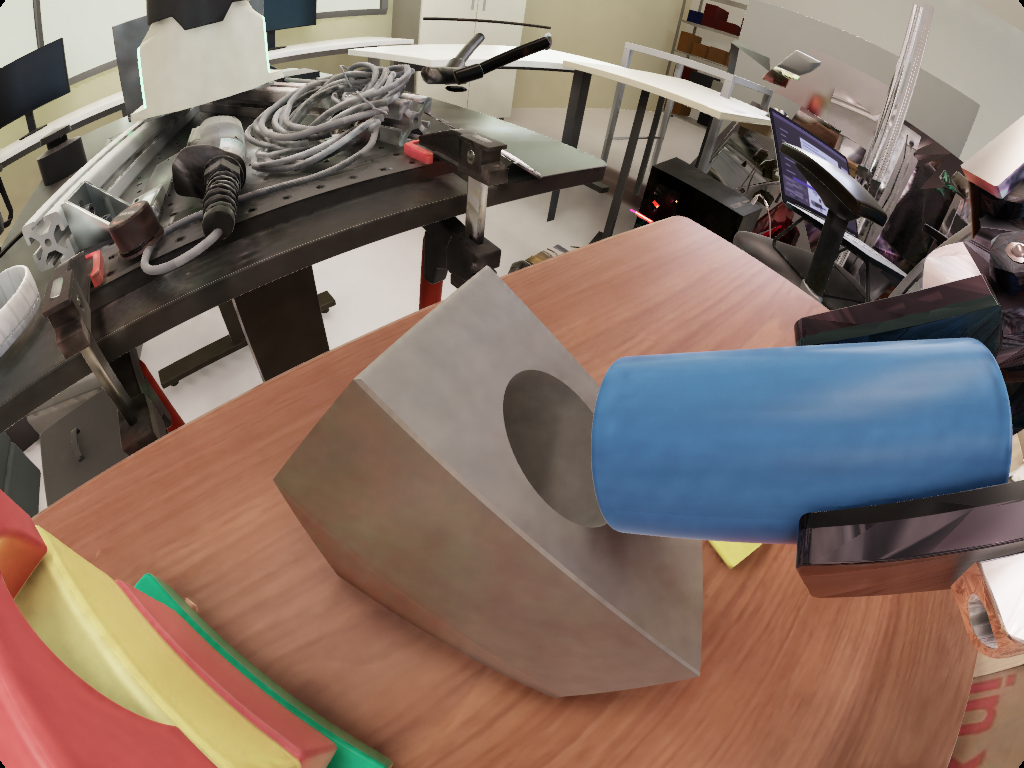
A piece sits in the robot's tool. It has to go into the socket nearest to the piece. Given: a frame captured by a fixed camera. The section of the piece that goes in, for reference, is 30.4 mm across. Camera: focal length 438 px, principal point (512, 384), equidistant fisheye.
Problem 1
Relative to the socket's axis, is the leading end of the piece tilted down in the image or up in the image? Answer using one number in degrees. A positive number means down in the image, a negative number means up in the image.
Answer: -28

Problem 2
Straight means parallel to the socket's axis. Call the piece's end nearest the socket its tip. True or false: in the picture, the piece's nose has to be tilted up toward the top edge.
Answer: False

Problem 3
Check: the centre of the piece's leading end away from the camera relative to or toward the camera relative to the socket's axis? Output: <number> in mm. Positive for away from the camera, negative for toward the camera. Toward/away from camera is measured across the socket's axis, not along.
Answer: -1

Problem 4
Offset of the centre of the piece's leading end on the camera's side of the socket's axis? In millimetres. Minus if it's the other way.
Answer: 1
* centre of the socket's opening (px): (568, 445)
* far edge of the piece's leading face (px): (650, 427)
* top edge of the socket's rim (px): (527, 369)
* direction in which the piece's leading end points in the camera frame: [-0.81, 0.04, 0.58]
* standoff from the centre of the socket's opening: 11 mm
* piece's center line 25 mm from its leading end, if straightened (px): (751, 370)
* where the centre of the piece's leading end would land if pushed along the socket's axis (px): (578, 470)
